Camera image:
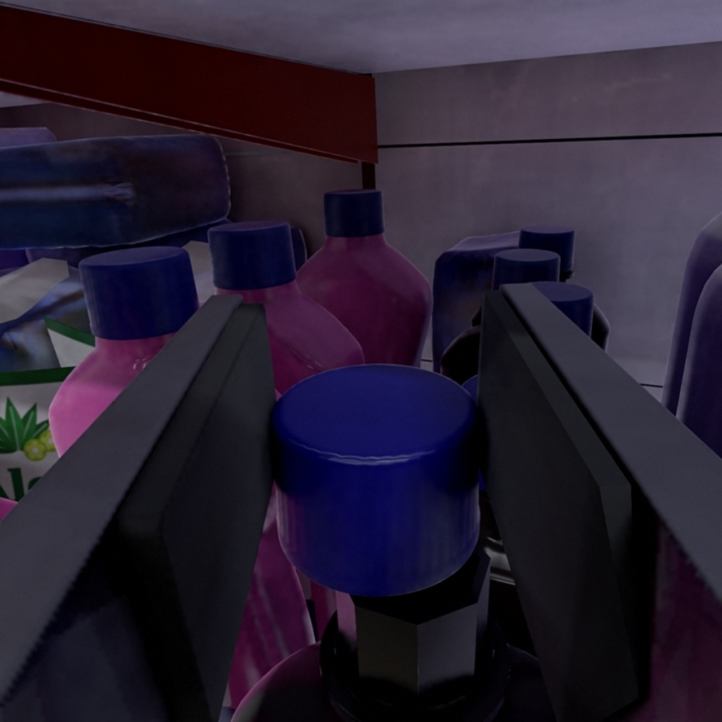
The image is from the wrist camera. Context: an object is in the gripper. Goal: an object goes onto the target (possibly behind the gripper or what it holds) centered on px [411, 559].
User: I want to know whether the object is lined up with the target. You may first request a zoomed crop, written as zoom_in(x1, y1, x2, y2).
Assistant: zoom_in(270, 362, 630, 722)
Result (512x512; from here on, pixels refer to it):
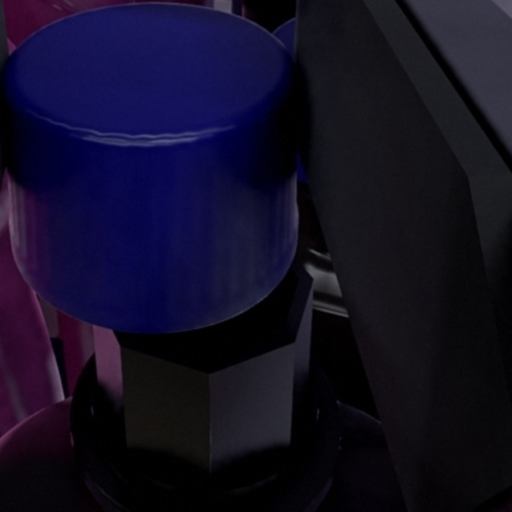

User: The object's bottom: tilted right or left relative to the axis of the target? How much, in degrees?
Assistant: 0°

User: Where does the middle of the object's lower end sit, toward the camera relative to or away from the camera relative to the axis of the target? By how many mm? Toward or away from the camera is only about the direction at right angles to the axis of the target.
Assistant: Away, 0.1 mm

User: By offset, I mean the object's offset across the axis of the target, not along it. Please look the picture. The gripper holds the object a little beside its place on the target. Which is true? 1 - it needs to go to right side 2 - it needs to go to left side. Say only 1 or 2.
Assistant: 1

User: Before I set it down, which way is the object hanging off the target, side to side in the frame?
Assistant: Left

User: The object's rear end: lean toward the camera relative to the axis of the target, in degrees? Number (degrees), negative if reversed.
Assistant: 1

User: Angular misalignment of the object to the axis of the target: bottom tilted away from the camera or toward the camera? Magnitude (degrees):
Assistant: Away, 1°
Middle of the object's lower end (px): (153, 224)
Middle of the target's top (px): (201, 280)
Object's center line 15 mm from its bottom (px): (148, 95)
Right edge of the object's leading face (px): (295, 223)
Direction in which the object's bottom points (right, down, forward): [0.04, 0.92, 0.40]
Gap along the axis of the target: 7.2 mm
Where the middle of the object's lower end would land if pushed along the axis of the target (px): (155, 280)
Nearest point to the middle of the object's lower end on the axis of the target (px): (200, 224)
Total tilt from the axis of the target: 1°
